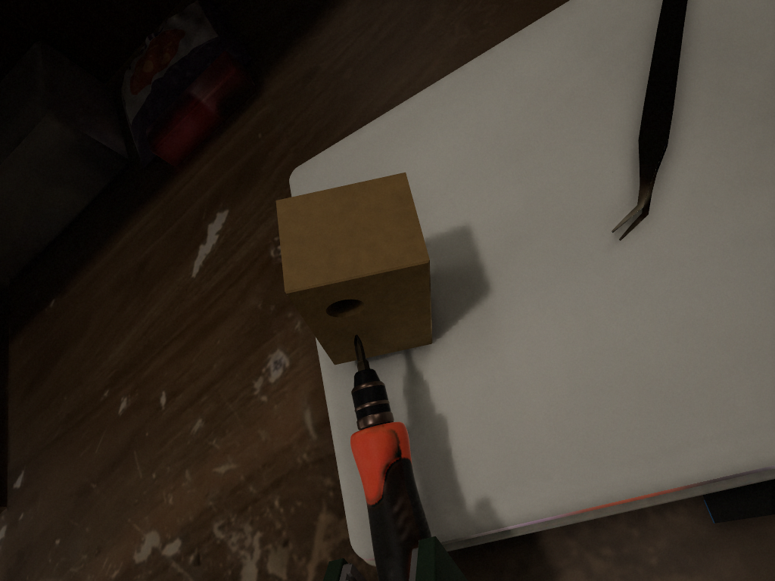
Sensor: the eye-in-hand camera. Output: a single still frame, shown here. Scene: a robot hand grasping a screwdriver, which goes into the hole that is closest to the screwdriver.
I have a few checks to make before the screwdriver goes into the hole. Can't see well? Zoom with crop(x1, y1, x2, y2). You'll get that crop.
crop(240, 270, 470, 500)
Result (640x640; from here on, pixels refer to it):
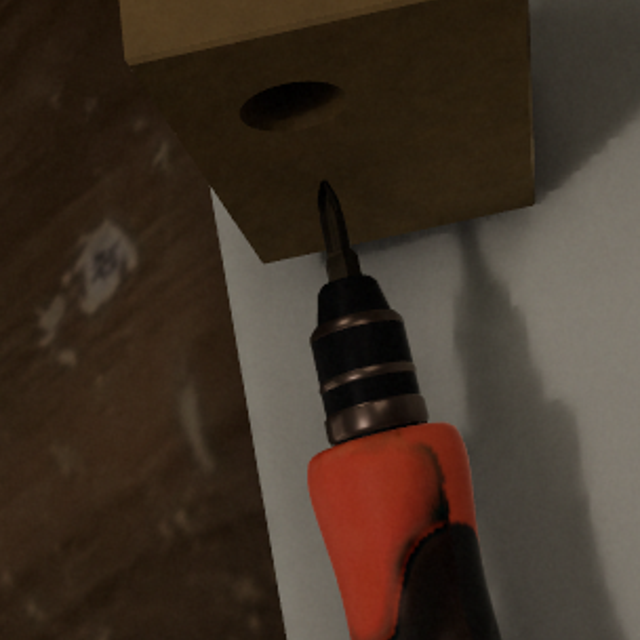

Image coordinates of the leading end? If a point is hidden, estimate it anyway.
(323, 181)

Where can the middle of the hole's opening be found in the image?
(294, 107)

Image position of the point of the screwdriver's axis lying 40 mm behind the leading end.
(399, 523)

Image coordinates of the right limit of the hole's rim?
(348, 98)

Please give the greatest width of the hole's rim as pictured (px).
109 px

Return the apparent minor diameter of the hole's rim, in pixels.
47 px

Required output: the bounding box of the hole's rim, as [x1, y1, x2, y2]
[239, 81, 347, 131]

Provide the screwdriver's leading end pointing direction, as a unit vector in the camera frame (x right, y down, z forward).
[-0.23, -0.89, 0.38]

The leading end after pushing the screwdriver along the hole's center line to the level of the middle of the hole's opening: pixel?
(321, 170)

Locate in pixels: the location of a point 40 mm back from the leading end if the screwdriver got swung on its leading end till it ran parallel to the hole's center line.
(382, 524)

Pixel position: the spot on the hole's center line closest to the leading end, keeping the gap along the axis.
(296, 119)

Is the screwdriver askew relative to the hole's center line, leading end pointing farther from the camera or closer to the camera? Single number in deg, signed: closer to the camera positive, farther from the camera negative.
4.5

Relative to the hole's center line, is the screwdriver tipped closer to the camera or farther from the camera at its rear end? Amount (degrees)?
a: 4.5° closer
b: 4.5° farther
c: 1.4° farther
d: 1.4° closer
b

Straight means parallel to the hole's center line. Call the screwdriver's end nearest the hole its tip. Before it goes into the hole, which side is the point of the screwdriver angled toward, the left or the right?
It's angled toward the left.

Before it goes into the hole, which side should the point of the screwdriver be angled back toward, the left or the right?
It should be angled back toward the right.

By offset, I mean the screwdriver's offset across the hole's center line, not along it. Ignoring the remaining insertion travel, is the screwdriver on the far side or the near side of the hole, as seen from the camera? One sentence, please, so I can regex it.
It is on the far side.

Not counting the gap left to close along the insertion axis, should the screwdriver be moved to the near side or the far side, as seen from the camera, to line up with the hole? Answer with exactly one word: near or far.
near

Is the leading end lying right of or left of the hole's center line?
Right

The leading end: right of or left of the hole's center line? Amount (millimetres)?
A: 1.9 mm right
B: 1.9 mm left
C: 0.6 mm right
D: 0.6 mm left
A
